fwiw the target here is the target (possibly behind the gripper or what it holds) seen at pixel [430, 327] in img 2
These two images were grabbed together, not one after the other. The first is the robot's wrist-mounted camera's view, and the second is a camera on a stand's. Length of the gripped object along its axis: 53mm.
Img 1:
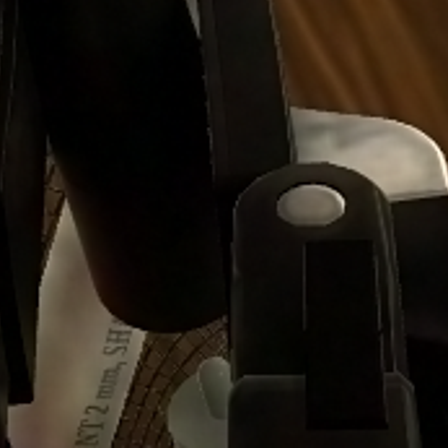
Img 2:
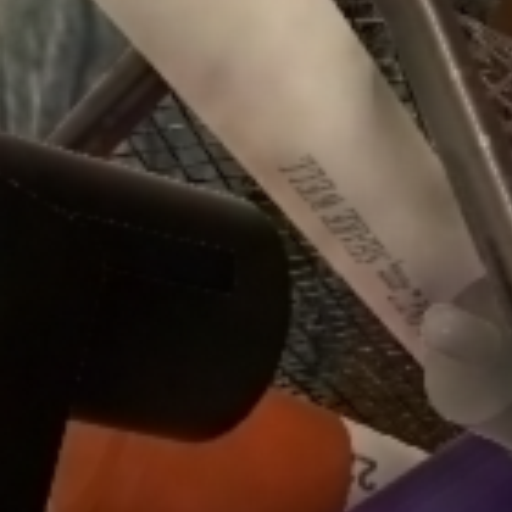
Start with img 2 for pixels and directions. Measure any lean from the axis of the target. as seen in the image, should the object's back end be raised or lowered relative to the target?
it should be lowered.
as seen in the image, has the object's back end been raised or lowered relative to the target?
it's been raised.
